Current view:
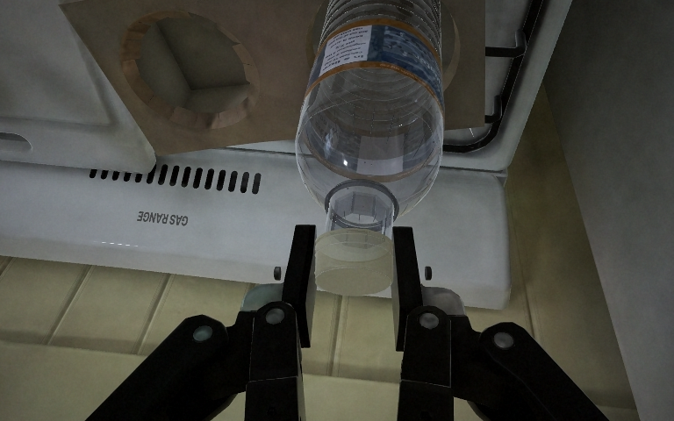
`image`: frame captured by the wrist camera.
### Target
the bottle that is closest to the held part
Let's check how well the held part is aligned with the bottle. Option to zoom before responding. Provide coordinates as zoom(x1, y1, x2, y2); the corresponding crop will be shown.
zoom(270, 160, 440, 330)
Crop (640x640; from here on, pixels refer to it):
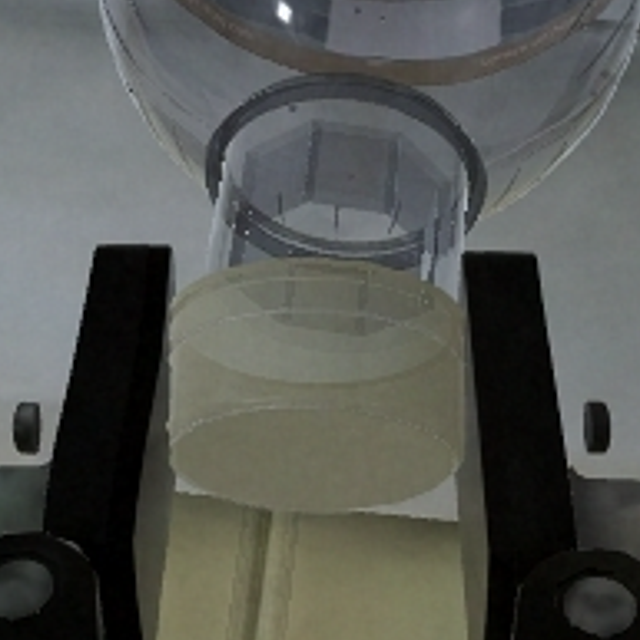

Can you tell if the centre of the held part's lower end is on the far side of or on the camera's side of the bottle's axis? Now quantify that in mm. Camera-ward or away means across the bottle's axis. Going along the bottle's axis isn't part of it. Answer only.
camera's side, 4 mm

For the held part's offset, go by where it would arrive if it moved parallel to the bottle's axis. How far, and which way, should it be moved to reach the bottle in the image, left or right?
1 mm right

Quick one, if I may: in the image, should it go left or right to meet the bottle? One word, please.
right

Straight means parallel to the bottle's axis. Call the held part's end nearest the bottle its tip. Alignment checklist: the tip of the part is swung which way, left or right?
left

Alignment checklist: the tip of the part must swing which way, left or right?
right

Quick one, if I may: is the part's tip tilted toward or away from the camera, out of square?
Toward

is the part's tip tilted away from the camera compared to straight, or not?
no
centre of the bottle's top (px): [334, 267]
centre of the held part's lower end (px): [315, 327]
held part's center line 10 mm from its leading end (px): [312, 429]
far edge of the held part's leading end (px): [306, 388]
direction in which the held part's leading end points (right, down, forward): [0.04, -0.87, 0.50]
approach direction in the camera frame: [0.12, -0.74, 0.66]
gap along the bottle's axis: 11 mm
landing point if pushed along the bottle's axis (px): [326, 237]
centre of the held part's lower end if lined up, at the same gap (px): [324, 356]
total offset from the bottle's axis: 4 mm
